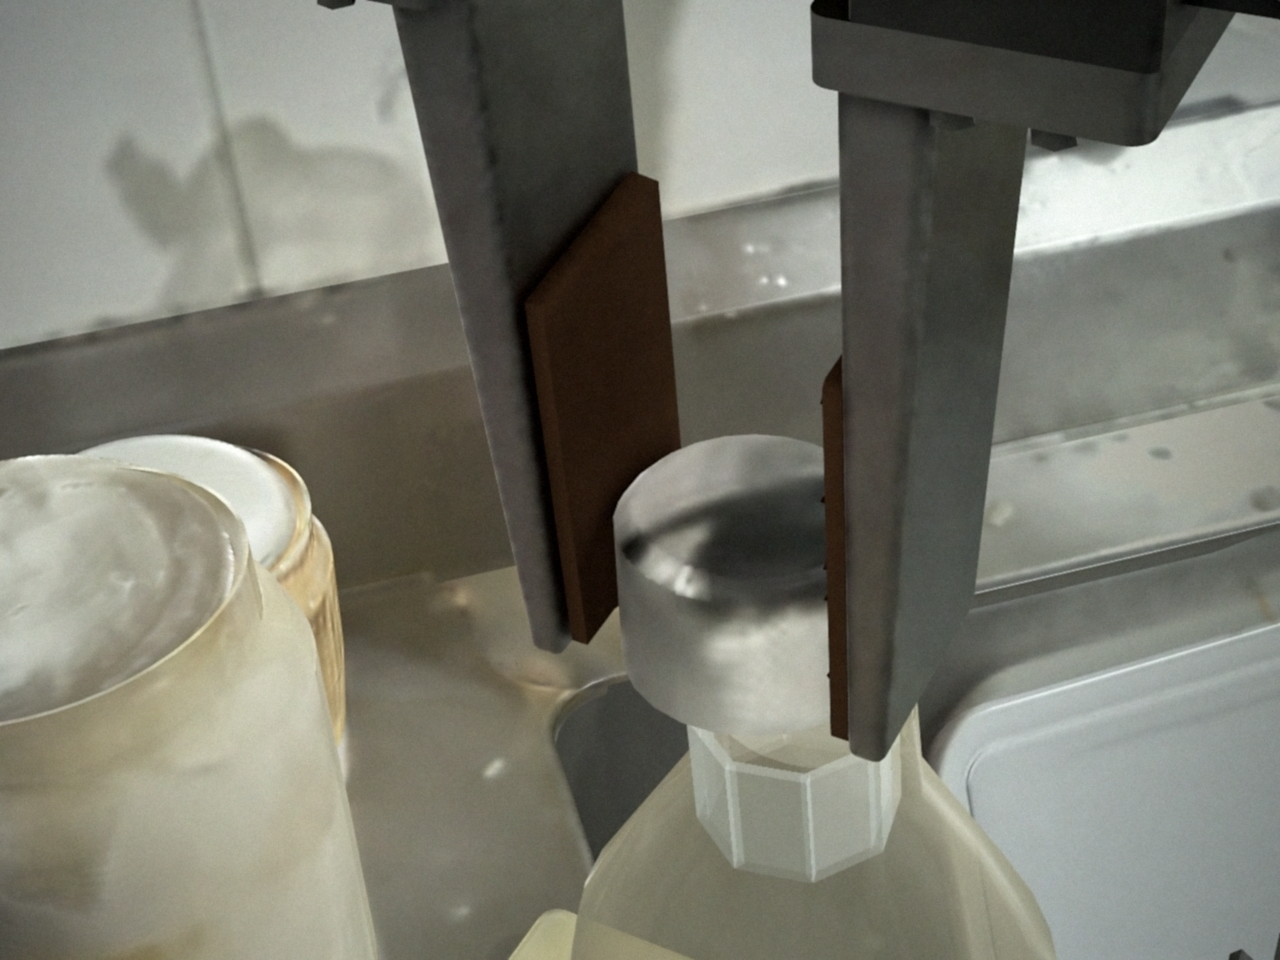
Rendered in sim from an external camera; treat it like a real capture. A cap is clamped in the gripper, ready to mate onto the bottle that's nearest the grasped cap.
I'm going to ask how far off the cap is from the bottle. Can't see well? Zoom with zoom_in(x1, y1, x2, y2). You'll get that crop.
zoom_in(510, 420, 1050, 960)
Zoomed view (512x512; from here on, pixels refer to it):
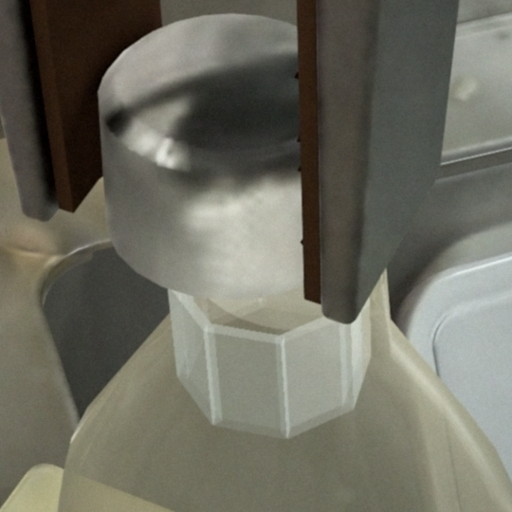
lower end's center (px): (230, 213)
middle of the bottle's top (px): (268, 272)
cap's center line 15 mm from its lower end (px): (229, 113)
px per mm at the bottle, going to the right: 8.2
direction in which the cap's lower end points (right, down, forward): [0.04, 0.81, 0.58]
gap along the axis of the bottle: 10.1 mm
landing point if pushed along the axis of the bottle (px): (234, 275)
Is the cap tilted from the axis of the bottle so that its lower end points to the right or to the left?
left
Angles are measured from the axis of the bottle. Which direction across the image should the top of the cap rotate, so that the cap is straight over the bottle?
Left
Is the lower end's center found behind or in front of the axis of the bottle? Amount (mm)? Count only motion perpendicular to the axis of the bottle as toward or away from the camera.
0.3 mm in front
